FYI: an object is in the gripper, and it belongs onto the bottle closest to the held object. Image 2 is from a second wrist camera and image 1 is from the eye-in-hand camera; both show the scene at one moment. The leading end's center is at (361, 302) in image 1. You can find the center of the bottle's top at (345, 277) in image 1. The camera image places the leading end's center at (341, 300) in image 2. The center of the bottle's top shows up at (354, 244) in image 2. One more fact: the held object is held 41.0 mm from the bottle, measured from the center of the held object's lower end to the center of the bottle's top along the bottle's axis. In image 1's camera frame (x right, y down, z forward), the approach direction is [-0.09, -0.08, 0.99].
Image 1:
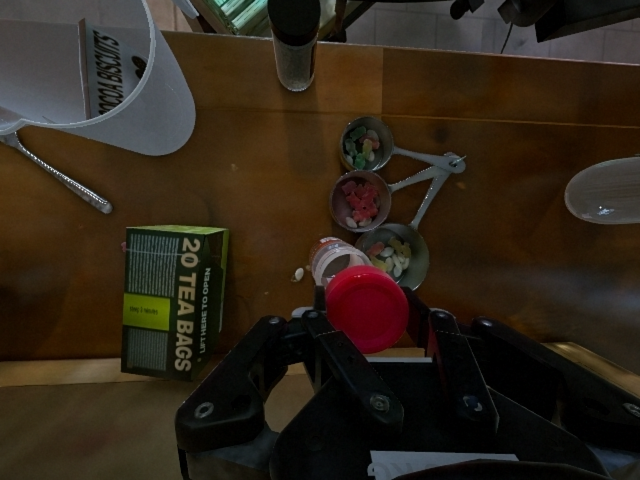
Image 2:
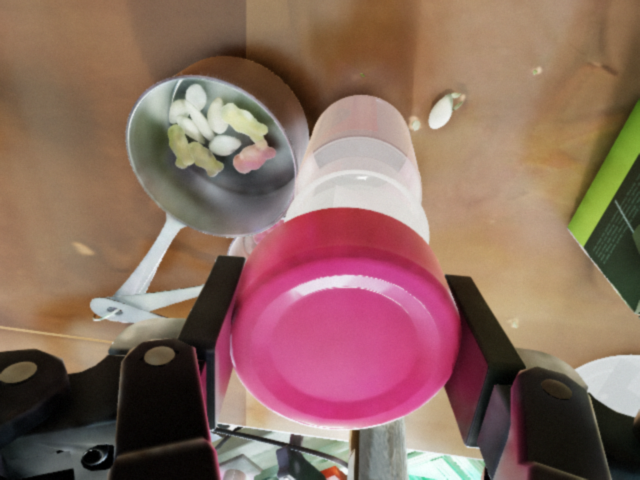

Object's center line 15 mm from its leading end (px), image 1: (365, 312)
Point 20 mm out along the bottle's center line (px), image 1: (350, 283)
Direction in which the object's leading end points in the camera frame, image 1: [0.00, -0.14, 0.99]
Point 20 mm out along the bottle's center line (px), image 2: (352, 278)
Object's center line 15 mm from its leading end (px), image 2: (343, 338)
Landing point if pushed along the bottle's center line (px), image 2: (348, 224)
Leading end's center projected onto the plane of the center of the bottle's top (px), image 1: (349, 286)
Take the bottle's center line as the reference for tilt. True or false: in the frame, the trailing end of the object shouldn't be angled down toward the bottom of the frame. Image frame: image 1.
True
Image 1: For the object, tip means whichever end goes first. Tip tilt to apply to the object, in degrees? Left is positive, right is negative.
+5°
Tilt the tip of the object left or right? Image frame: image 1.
Left
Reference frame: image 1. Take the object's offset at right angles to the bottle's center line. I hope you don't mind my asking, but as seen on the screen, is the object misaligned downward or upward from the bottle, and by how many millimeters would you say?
Downward, 7.8 mm
